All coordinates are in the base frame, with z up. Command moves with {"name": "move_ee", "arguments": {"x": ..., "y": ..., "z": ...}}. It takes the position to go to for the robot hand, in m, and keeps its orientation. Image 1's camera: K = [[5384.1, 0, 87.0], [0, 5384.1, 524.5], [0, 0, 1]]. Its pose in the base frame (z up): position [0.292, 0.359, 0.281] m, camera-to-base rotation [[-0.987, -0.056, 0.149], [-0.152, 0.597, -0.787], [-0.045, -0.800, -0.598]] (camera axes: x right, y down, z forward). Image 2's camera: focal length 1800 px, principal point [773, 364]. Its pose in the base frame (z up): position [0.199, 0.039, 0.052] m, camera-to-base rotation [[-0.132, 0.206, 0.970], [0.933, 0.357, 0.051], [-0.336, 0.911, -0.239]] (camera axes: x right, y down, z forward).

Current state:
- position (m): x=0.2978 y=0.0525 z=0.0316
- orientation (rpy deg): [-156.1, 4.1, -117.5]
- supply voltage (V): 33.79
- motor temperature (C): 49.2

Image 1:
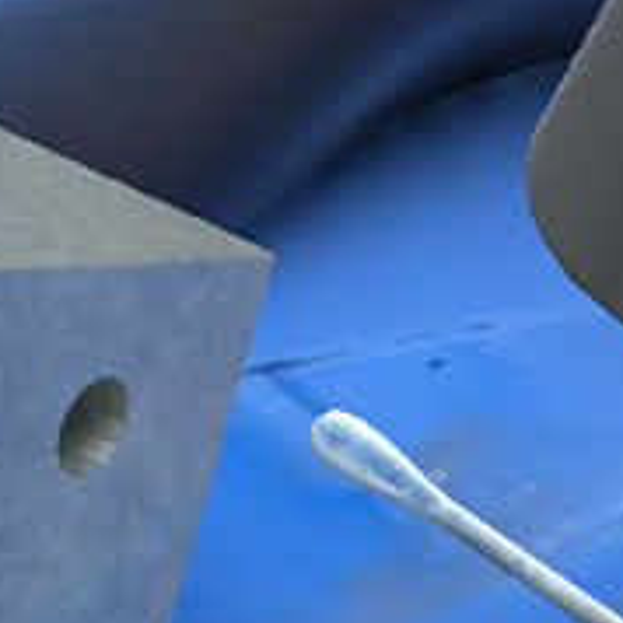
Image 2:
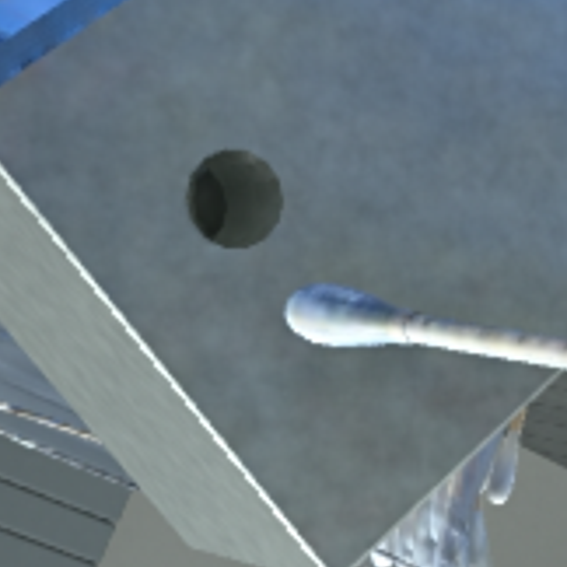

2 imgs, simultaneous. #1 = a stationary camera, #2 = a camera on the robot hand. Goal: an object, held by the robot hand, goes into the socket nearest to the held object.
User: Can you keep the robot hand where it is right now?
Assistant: {"name": "move_ee", "arguments": {"x": 0.2978, "y": 0.0525, "z": 0.0316}}
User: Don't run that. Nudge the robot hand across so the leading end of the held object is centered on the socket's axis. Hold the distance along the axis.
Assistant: {"name": "move_ee", "arguments": {"x": 0.2980, "y": 0.0528, "z": 0.0205}}
